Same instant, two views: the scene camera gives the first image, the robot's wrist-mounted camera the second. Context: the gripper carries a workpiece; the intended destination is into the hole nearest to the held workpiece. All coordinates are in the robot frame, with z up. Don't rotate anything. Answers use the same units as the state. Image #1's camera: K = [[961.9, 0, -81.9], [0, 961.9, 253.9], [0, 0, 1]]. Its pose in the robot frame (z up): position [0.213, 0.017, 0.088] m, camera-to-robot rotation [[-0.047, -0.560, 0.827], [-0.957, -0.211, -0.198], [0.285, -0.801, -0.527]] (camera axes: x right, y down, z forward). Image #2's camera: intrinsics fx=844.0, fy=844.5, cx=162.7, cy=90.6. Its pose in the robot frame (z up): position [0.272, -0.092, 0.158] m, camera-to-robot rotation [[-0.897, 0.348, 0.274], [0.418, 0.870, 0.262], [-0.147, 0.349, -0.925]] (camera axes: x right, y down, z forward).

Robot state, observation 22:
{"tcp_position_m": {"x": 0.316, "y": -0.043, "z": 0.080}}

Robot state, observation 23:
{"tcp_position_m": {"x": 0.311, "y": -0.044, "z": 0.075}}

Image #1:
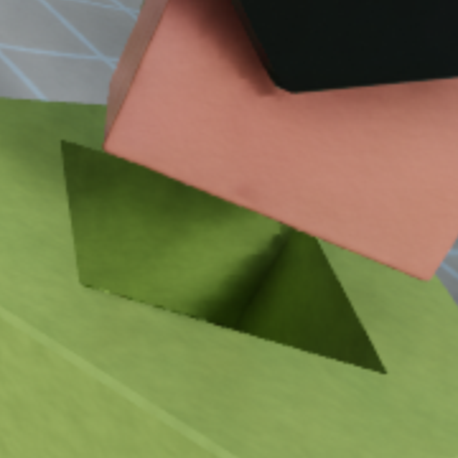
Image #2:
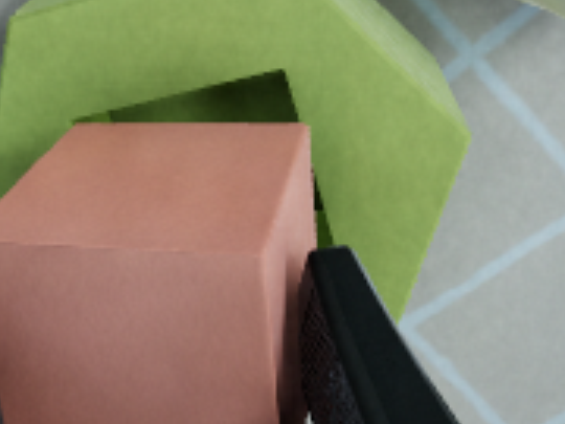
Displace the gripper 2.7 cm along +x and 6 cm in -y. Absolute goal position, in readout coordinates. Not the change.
{"x": 0.338, "y": -0.104, "z": 0.075}
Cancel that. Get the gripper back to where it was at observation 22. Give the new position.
{"x": 0.316, "y": -0.043, "z": 0.080}
